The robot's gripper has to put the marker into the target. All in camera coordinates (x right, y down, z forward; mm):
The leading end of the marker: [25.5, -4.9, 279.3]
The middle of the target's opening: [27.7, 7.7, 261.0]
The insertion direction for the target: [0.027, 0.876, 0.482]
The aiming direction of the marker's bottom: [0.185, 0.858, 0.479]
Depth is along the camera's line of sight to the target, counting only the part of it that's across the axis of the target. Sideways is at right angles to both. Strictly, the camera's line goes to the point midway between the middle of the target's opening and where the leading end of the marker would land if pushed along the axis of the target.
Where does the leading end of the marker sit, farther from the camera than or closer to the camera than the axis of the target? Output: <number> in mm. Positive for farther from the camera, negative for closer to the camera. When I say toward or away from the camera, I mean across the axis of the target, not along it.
21.8
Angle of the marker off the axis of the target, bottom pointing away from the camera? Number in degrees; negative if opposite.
1
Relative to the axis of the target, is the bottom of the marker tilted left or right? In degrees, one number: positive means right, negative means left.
9
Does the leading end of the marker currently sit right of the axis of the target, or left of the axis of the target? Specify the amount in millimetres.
4.2 mm left
